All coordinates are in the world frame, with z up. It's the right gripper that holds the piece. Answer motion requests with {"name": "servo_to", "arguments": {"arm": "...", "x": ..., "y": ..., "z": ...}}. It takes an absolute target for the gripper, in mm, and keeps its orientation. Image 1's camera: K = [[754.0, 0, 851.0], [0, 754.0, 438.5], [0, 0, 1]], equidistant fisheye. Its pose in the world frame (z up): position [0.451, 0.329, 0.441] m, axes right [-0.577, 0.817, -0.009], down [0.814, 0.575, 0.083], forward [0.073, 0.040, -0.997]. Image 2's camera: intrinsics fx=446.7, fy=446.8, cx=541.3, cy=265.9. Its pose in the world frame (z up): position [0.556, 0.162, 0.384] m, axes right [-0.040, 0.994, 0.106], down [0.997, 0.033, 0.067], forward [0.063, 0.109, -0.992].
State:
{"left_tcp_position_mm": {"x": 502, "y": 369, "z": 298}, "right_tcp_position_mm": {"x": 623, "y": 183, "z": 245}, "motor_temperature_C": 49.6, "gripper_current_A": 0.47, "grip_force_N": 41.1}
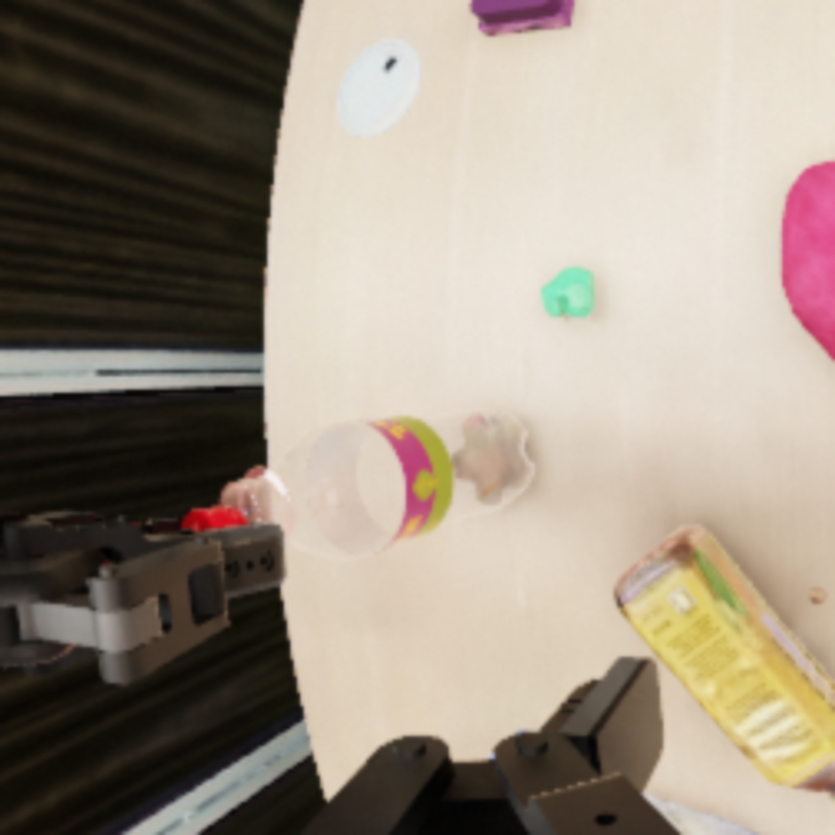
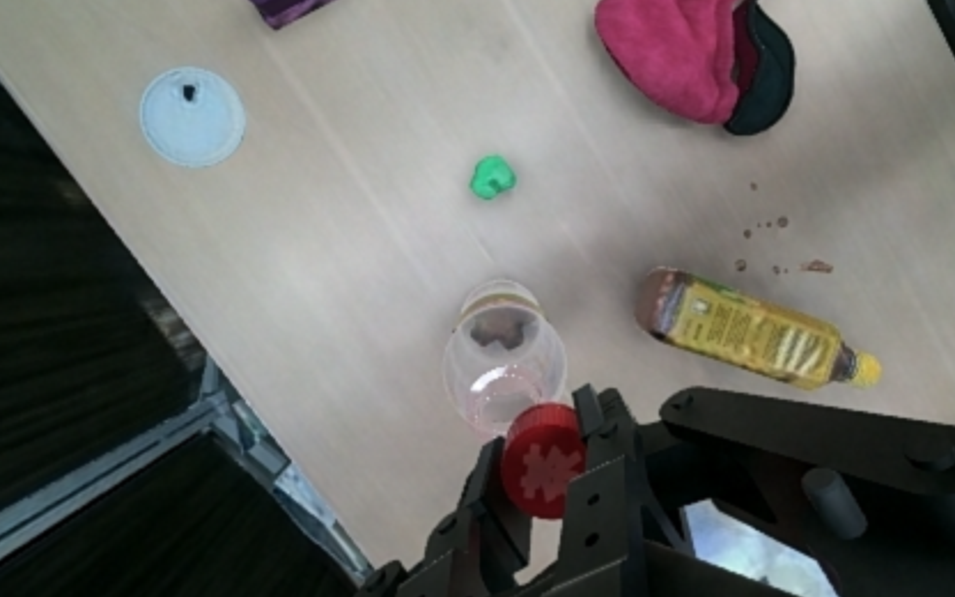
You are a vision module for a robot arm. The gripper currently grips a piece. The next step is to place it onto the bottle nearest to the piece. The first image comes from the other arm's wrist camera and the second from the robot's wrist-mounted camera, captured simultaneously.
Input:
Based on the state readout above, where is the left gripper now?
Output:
{"x": 502, "y": 369, "z": 298}
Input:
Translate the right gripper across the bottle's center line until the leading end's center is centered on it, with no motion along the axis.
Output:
{"name": "servo_to", "arguments": {"arm": "right", "x": 621, "y": 171, "z": 245}}
